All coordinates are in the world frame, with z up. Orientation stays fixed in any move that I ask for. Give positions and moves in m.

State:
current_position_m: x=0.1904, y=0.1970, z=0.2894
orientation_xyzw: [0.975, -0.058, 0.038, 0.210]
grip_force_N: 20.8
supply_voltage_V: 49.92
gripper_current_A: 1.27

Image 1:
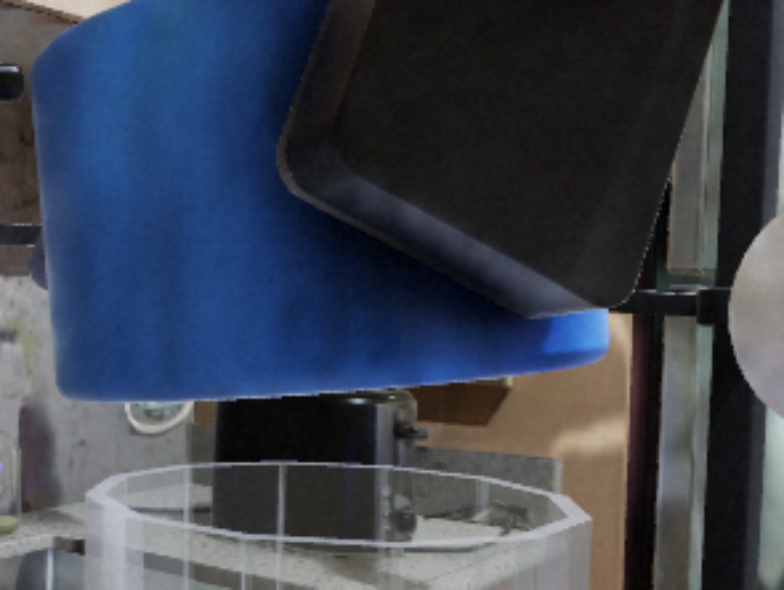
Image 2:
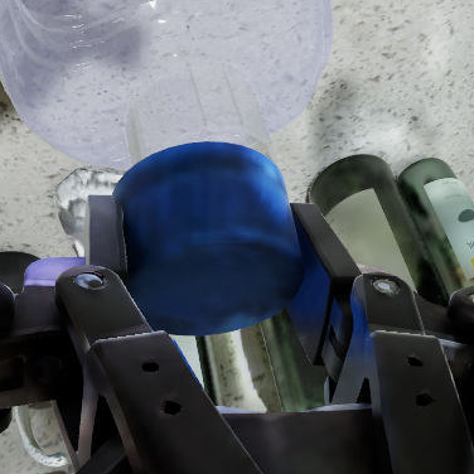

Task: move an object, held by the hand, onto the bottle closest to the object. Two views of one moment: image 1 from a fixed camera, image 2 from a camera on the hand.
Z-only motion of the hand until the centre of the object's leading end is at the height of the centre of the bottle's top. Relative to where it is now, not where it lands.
x=0.0000, y=0.0000, z=-0.0081
